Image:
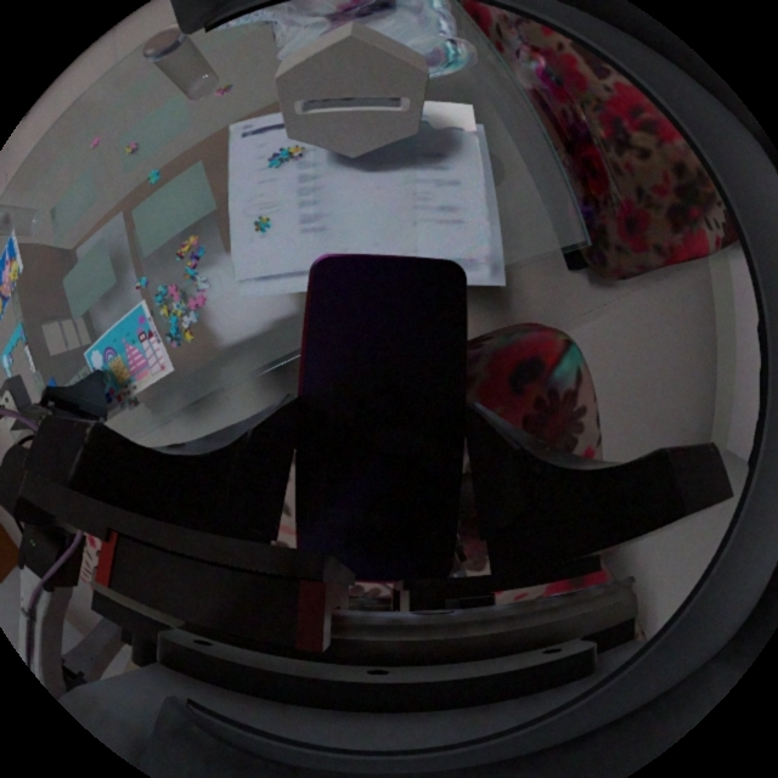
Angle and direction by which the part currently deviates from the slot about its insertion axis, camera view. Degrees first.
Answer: 2° counterclockwise
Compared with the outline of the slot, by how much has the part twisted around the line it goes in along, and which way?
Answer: Anticlockwise, 2°.
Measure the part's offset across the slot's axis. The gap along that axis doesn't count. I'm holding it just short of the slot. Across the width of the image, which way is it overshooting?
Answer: To the right.
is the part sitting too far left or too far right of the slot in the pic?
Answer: too far right
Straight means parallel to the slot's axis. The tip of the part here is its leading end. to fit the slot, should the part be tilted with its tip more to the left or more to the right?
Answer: left
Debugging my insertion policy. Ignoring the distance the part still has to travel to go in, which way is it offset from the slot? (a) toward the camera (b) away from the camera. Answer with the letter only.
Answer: a
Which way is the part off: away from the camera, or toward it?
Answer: toward
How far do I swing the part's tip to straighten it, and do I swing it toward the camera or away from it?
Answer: 4°, away from the camera
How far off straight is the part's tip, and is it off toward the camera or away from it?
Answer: 4°, toward the camera
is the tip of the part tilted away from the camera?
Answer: no
